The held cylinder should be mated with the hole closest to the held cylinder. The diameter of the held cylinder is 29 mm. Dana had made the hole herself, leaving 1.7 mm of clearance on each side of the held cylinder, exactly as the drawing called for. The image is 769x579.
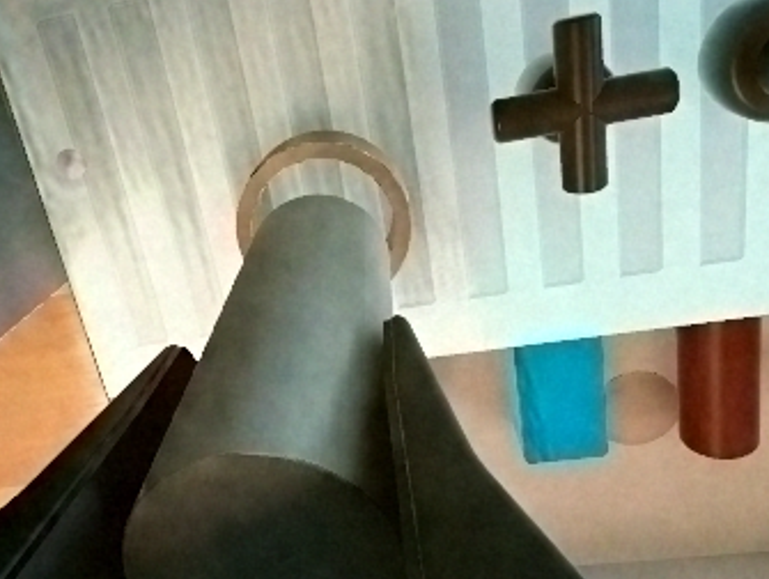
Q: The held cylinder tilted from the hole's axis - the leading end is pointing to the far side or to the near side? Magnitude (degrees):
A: Near side, 1°
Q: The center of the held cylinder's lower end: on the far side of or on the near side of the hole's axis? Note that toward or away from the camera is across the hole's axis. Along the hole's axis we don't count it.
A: Far side
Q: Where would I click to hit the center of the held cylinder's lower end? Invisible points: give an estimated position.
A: (319, 261)
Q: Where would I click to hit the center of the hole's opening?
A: (322, 230)
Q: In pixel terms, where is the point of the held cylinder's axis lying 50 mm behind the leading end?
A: (297, 380)
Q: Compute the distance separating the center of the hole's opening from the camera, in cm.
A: 16.9 cm
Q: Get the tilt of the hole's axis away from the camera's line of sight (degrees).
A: 18°
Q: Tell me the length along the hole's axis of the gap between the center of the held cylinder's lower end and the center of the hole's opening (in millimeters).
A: 17 mm
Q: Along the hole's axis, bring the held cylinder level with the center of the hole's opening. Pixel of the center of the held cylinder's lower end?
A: (323, 236)
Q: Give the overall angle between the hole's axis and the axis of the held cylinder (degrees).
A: 1°
